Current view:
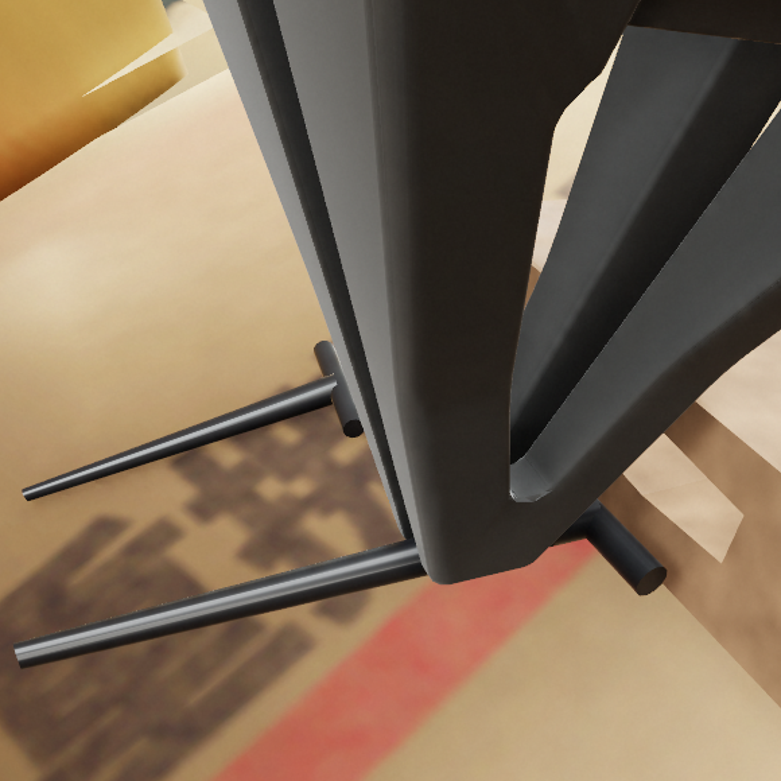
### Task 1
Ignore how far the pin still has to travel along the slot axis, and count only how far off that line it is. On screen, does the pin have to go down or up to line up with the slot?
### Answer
Up
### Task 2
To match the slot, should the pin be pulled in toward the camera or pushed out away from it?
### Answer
Pulled in
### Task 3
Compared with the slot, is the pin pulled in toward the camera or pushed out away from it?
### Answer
Pushed out
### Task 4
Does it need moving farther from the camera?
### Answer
No.
